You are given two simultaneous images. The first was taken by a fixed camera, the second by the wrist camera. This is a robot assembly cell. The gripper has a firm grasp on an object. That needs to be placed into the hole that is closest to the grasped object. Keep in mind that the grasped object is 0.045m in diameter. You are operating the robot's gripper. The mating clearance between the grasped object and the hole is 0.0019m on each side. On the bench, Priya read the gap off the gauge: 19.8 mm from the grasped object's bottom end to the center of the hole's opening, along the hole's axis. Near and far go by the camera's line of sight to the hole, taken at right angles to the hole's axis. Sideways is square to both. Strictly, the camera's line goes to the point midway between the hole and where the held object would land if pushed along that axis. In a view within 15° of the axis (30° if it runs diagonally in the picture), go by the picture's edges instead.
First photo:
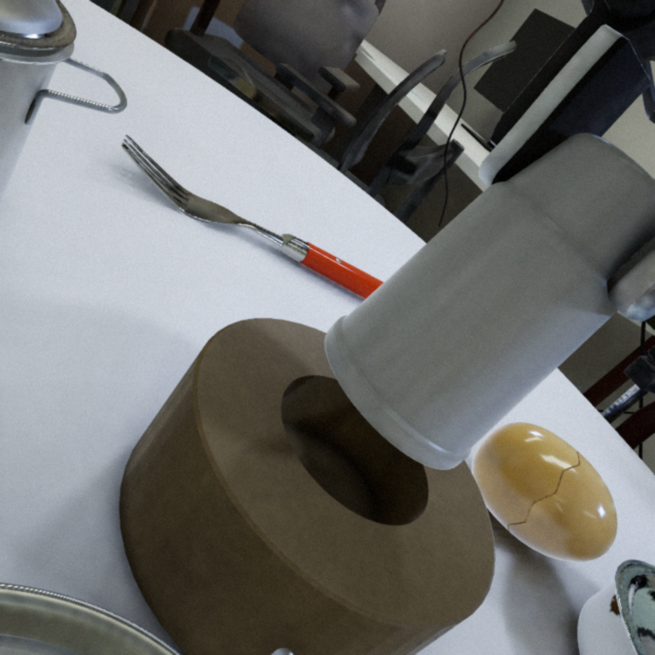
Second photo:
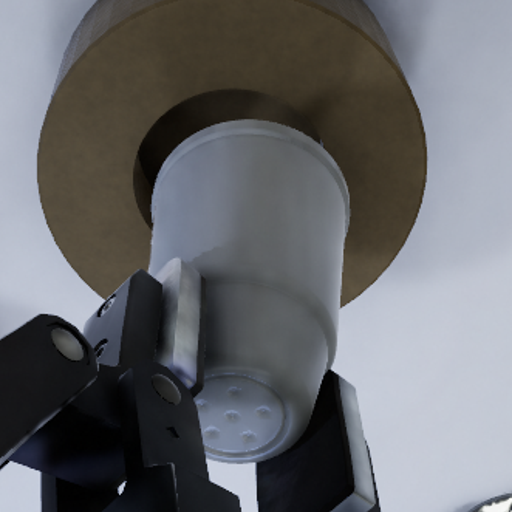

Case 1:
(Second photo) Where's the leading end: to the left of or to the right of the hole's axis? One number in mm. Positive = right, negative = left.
+4.2

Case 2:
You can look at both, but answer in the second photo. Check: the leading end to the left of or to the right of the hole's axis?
right

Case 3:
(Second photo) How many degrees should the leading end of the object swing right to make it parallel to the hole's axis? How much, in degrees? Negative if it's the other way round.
-6

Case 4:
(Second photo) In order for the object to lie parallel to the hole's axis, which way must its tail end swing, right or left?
right

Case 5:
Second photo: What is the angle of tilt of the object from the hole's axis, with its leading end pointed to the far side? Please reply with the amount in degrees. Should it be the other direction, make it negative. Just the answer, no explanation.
-5

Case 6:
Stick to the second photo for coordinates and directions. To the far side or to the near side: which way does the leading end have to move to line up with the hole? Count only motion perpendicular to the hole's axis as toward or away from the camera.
far side
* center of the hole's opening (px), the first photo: [357, 443]
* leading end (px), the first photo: [390, 395]
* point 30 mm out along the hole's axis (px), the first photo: [429, 369]
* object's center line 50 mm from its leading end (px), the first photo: [549, 249]
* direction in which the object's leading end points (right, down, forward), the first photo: [-0.65, 0.68, 0.34]
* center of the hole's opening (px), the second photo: [230, 181]
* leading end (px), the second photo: [250, 203]
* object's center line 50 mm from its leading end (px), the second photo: [237, 342]
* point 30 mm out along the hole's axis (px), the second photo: [234, 240]
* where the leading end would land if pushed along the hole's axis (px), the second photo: [247, 166]
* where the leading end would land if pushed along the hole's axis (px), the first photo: [344, 444]
